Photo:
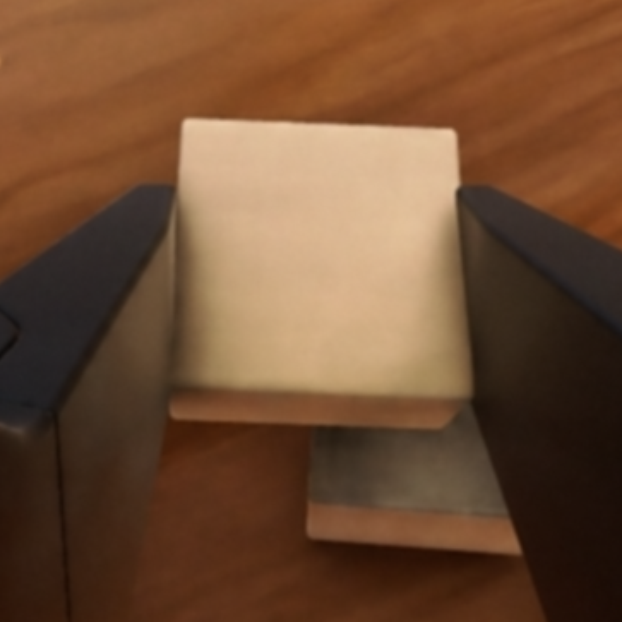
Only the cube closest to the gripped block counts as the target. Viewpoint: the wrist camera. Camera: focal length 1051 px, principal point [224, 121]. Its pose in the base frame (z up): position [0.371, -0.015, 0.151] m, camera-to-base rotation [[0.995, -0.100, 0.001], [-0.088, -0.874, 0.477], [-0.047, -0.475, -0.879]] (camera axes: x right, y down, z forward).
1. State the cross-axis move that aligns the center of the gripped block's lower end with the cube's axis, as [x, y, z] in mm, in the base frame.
[14.3, -8.9, 0.0]
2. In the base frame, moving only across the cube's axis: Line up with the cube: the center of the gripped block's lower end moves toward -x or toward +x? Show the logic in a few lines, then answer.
Move to the right ≈ 16.6 mm, along [0.92, -0.39, 0.00]
Move away from the viewer ≈ -2.6 mm, along [0.39, 0.92, 0.00]
x: 16.6 × 0.92 + -2.6 × 0.39 = 14.3 mm
So: +x
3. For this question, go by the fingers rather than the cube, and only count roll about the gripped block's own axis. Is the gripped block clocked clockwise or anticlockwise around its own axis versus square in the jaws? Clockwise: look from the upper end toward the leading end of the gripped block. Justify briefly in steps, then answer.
Across its leading end, its midline runs from [177, 291] to [436, 301]
Square in the fingers, that would run from [177, 295] to [436, 297]
So it's rolled about 2° clockwise
So: Clockwise
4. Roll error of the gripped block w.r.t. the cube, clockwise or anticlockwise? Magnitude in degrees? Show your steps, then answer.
Across its leading end, its midline runs from [177, 291] to [436, 301]
Matched to the cube, that would run from [178, 284] to [436, 308]
So it's rolled about 3° anticlockwise
So: 3 degrees anticlockwise
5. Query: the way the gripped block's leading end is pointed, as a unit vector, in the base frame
[-0.05, 0.04, -1.00]
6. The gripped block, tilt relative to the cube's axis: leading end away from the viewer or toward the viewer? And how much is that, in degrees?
1 degree away
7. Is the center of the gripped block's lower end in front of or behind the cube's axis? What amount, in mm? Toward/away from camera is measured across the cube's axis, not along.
2.6 mm behind
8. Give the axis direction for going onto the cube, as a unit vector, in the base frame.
[0.00, 0.00, -1.00]
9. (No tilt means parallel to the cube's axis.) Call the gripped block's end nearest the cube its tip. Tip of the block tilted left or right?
Left
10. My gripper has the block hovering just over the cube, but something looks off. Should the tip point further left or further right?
Further right.
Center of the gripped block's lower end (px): [307, 296]
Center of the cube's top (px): [439, 380]
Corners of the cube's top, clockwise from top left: [320, 252], [560, 269], [575, 527], [306, 502]
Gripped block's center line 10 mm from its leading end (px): [314, 267]
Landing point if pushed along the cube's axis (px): [305, 318]
